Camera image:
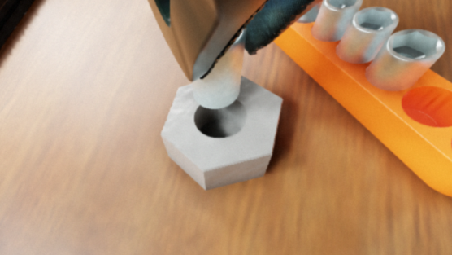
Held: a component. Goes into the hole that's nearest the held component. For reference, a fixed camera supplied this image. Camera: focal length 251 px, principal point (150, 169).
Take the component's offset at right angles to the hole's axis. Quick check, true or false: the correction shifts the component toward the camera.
True
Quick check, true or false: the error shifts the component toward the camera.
False
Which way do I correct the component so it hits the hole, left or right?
right
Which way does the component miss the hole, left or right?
left
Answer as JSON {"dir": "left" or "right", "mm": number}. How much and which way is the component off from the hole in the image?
{"dir": "left", "mm": 1}
